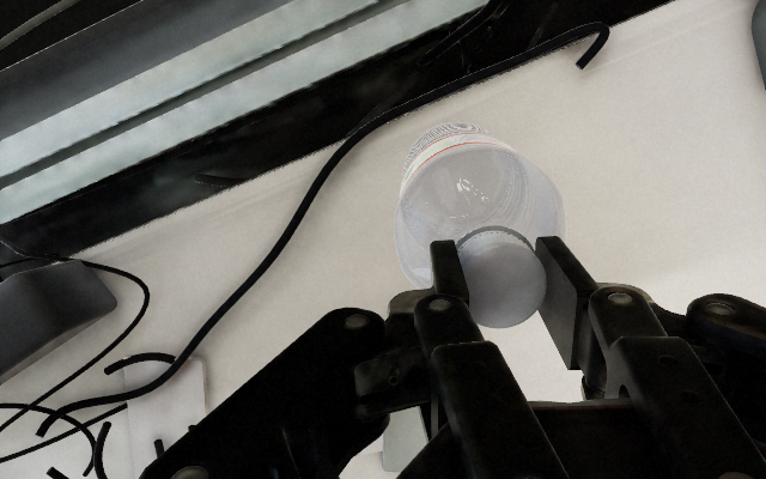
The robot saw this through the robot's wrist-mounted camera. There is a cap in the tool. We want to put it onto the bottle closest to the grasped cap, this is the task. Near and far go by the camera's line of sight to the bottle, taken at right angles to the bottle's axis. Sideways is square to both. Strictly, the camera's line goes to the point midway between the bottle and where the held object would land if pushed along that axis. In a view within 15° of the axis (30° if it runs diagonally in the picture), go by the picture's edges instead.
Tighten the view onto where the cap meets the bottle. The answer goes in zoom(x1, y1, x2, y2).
zoom(400, 200, 540, 340)
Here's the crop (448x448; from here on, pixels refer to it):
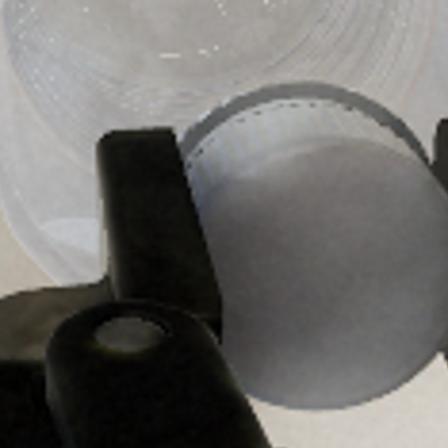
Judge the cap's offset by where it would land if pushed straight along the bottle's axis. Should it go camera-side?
No.
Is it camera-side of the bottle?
Yes.
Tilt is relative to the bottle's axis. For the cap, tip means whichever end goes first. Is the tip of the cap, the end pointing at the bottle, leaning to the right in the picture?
No
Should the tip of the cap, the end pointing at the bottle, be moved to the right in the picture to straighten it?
Yes
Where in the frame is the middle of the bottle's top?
(289, 187)
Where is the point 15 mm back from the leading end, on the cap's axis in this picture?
(322, 275)
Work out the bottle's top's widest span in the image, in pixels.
234 px
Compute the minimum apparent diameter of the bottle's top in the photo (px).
218 px
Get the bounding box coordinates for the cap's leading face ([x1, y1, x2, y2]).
[147, 78, 439, 353]
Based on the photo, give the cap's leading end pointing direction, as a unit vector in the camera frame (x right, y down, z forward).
[0.01, -0.28, 0.96]
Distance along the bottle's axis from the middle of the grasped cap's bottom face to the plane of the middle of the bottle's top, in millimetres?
14.6 mm
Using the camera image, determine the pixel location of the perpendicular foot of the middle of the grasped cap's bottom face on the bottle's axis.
(307, 233)
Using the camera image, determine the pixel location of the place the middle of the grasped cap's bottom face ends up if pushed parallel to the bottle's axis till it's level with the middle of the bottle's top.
(275, 174)
